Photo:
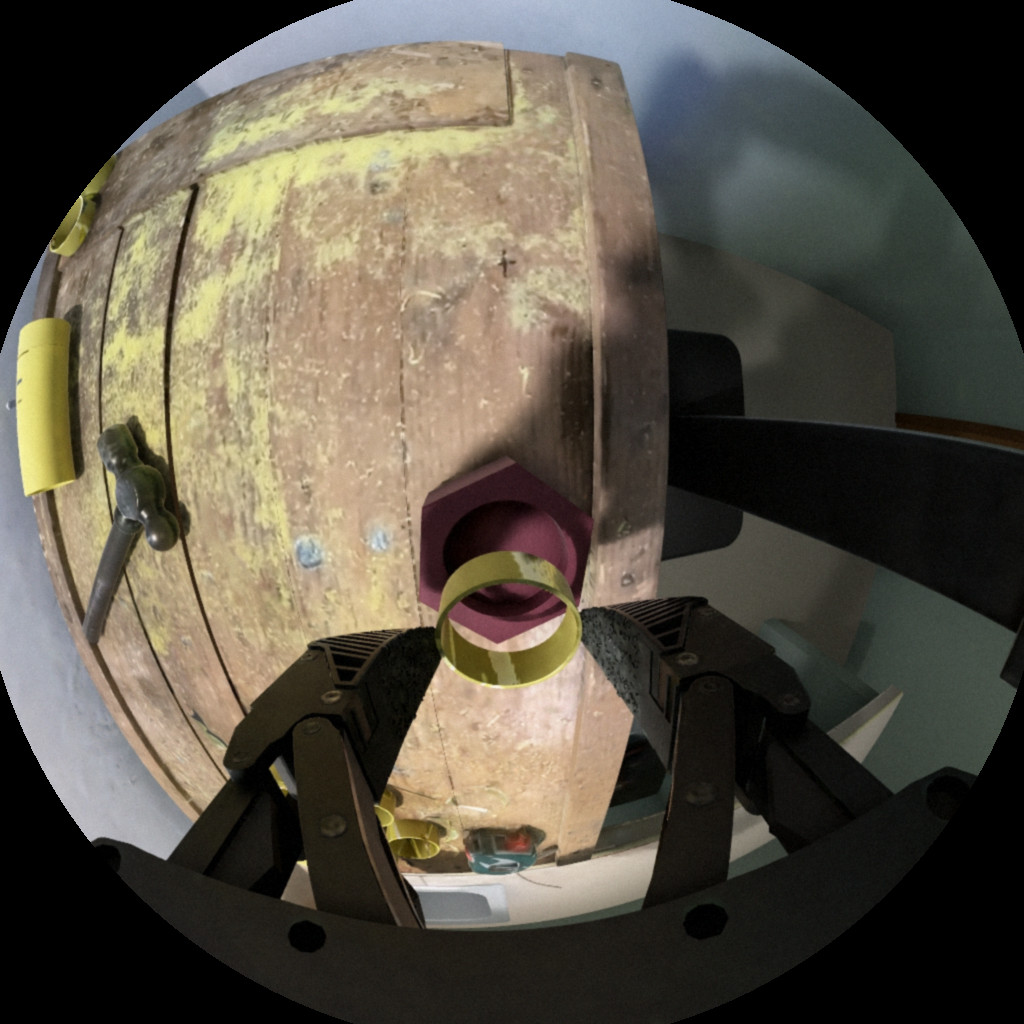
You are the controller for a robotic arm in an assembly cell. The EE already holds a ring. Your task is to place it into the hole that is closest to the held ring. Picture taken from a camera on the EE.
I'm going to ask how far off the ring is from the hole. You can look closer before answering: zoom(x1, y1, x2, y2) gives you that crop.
zoom(320, 460, 600, 740)
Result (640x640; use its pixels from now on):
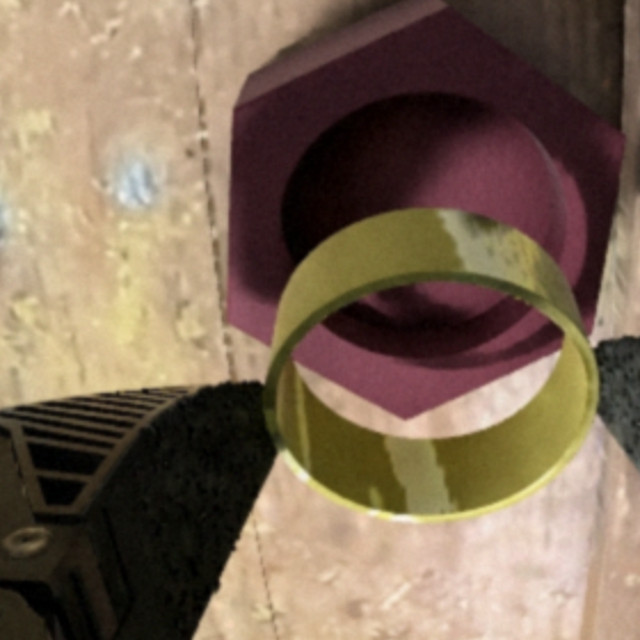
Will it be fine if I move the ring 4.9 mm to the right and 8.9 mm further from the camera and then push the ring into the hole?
Not yet. That move goes the wrong way. Swing the ring's back end 6 degrees to the right and 6 degrees nearer to the camera, pivoting on its leading end. Shift the ring 4.9 mm to the right and 8.9 mm nearer to the camera. Then push it straight in.
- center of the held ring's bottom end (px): (427, 336)
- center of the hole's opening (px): (425, 233)
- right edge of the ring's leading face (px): (574, 300)
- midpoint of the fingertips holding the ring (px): (430, 356)
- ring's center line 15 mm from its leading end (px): (432, 391)
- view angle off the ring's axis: 36 degrees
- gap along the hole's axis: 23.5 mm
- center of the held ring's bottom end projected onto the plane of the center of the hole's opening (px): (412, 279)
